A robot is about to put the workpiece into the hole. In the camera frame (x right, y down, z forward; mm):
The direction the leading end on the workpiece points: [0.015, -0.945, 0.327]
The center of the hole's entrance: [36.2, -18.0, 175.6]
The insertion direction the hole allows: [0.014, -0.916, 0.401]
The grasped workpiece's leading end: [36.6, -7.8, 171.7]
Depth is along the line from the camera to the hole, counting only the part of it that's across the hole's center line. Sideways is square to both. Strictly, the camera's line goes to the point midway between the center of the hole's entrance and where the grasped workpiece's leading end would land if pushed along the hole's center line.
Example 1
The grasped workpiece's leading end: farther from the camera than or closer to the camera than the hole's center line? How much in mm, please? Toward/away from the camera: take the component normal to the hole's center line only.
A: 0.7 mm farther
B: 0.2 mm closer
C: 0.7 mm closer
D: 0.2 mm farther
A

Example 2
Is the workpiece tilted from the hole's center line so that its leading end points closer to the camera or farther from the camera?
Closer

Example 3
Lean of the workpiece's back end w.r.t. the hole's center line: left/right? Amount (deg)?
Left, 1°
